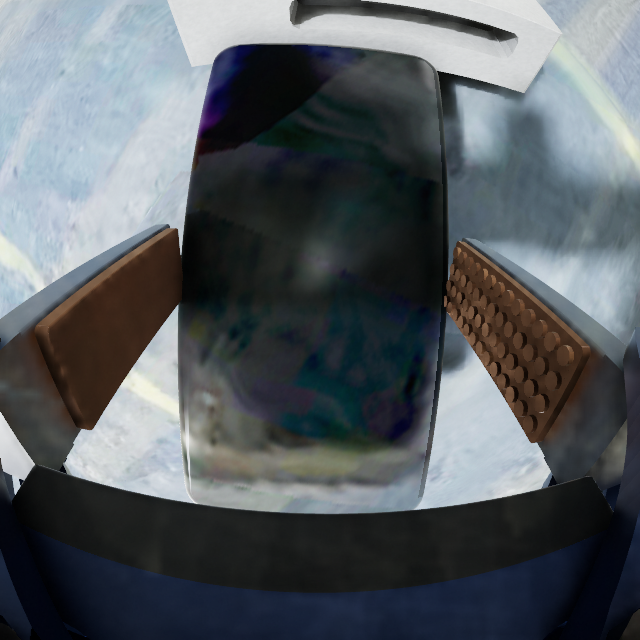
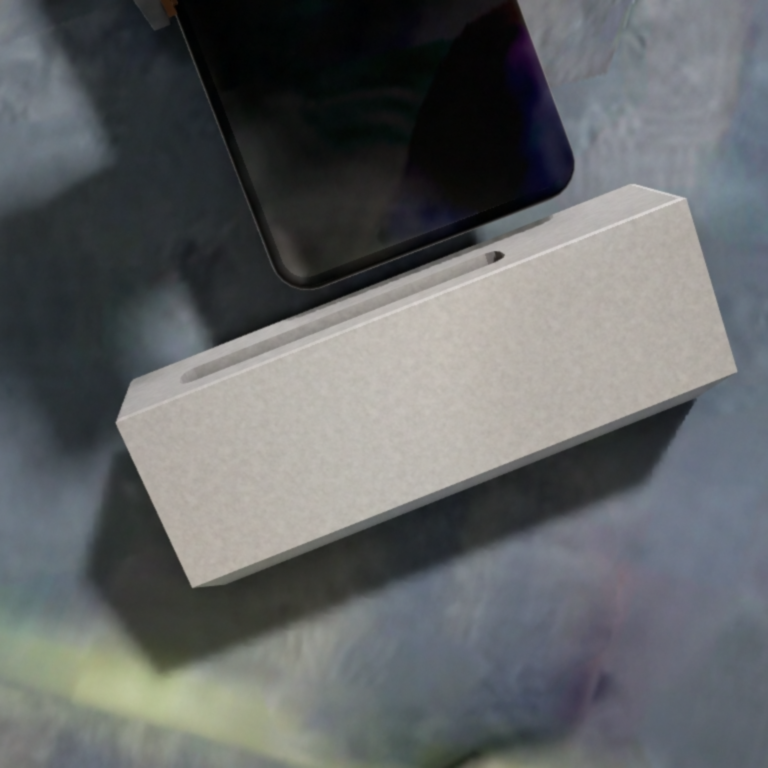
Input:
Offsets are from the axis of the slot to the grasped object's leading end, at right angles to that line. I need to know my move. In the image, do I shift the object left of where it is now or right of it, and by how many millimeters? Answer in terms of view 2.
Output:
Left of it, 26.9 mm
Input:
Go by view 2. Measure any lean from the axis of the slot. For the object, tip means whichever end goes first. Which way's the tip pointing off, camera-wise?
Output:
Toward the camera.
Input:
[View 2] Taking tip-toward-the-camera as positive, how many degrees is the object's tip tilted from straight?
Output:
13 degrees
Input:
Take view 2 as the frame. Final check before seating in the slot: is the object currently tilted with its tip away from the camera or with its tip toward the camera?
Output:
It is tilted with its tip 13° toward the camera.
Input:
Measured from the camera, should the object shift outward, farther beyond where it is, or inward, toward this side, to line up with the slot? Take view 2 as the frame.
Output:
Inward
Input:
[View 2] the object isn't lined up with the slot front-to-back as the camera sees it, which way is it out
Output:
back, away from the camera
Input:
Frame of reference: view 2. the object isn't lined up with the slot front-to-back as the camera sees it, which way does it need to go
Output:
forward, toward the camera
